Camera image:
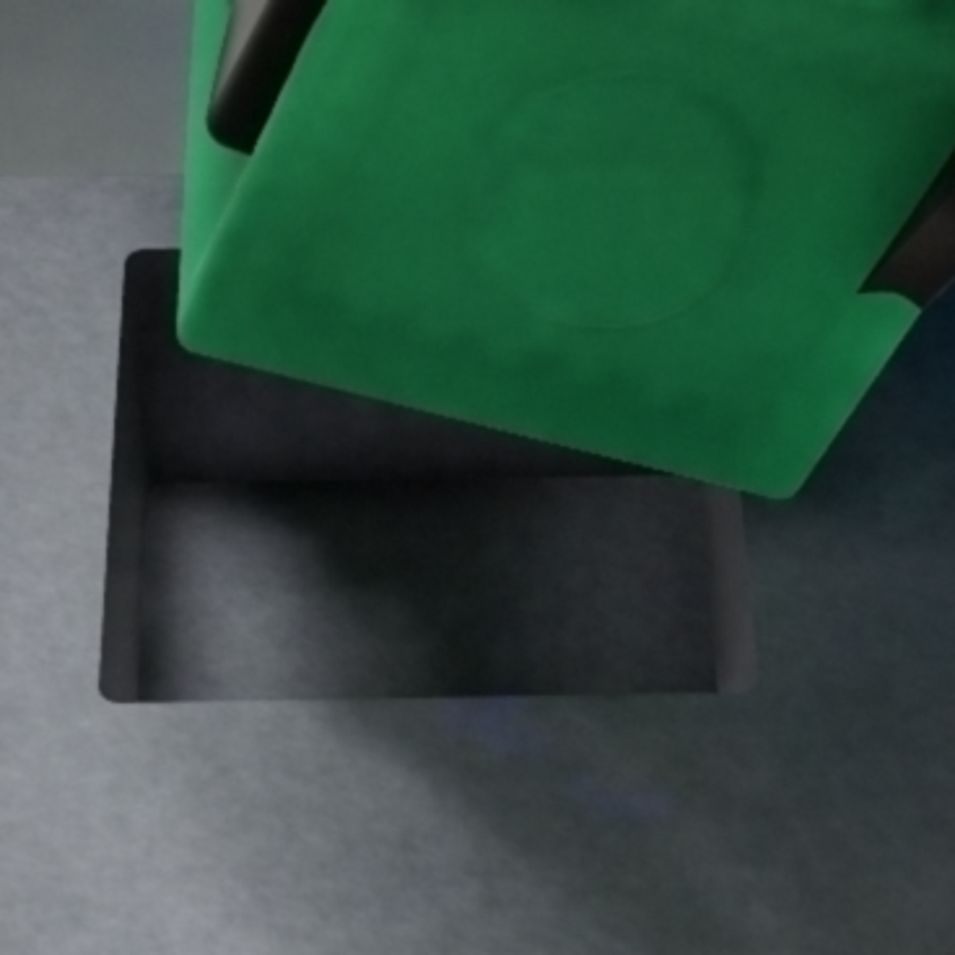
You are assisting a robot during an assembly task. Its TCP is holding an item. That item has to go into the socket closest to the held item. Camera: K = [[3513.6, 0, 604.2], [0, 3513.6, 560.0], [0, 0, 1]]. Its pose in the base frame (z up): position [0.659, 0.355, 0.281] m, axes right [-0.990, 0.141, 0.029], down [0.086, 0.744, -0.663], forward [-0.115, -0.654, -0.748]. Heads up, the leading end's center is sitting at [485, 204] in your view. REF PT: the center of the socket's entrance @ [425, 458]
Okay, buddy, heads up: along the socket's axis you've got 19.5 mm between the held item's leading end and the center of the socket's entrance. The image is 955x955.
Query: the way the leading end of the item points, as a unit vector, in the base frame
[0.35, -0.07, -0.93]
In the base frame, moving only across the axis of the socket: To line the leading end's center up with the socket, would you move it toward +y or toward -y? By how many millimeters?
+y, 11.2 mm
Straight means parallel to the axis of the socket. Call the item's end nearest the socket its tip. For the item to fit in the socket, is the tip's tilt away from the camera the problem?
Yes
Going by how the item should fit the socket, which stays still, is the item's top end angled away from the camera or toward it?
The top end is angled 2 degrees toward the camera.
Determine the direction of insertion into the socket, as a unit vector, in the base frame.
[0.00, 0.00, -1.00]
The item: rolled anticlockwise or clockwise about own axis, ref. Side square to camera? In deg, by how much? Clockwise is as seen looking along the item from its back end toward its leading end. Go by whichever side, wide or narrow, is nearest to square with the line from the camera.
Anticlockwise, 20°
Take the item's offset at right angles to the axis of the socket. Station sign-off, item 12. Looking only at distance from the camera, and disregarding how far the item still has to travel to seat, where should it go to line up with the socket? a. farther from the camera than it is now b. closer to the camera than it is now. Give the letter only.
b
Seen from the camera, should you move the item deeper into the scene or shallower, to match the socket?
Shallower
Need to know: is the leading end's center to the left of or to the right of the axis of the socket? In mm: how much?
Right, 5.3 mm
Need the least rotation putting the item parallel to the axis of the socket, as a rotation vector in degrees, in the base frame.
[4, 21, 0]
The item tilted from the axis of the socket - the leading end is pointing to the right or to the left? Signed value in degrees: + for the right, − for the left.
-21
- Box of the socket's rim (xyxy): [96, 242, 760, 703]
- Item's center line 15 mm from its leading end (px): [550, 84]
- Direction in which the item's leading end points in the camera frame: [-0.39, 0.60, 0.70]
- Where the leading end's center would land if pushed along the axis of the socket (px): [484, 363]
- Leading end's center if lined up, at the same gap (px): [423, 300]
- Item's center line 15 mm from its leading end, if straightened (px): [486, 71]
